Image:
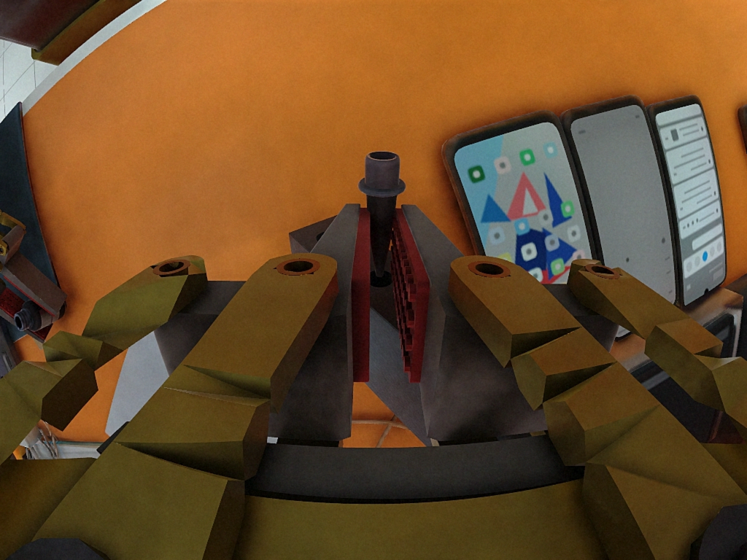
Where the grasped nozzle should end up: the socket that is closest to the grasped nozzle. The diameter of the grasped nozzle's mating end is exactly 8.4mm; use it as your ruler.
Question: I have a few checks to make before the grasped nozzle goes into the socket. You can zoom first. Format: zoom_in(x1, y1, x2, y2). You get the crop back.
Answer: zoom_in(280, 180, 440, 340)
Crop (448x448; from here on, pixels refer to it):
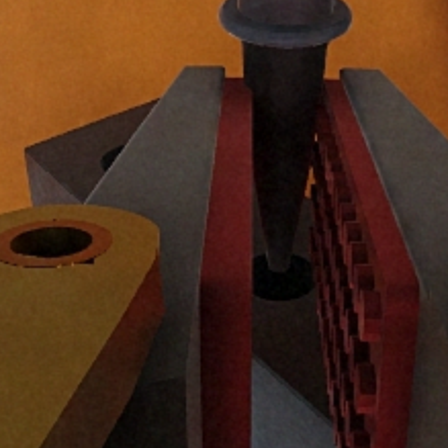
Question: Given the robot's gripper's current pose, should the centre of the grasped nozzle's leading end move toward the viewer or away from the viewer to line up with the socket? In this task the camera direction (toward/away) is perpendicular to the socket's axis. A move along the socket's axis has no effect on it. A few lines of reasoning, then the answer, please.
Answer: Leading end at [278, 268], socket at [278, 275]
Gap along the axis ≈ 5.6 mm
Pushed straight in, it lands at [277, 303]
Its miss has a component of 28.0 px toward the viewer
Scale that way ≈ 5.09 px/mm
Offset = 28.0 / 5.09 = 5.5 mm
Answer: Away
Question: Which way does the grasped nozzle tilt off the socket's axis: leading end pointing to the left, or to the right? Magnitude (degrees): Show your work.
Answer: Leading end at [278, 268]
30 mm back along its center line: [284, 38]
If it were straight, that would be at [284, 40]
The difference has a component of 0.5 px to the right
At about 9.71 px/mm, that's 0.5 / 9.71 = 0.1 mm
Its tail end leans asin(0.1 / 30) = 0° that way
Answer: 0°
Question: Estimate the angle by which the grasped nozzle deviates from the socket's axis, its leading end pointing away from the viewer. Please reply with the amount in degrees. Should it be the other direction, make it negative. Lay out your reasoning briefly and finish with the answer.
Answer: If it were straight, the grasped nozzle would be seen about 51° from end-on
It's seen about 53° from end-on
Its tail end leans 53 - 51 = 2° away from the viewer, so its leading end points toward the viewer
Answer: -2
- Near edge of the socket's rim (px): [278, 301]
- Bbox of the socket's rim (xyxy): [239, 252, 317, 301]
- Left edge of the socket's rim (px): [239, 274]
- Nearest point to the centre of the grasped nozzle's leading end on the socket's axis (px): [279, 241]
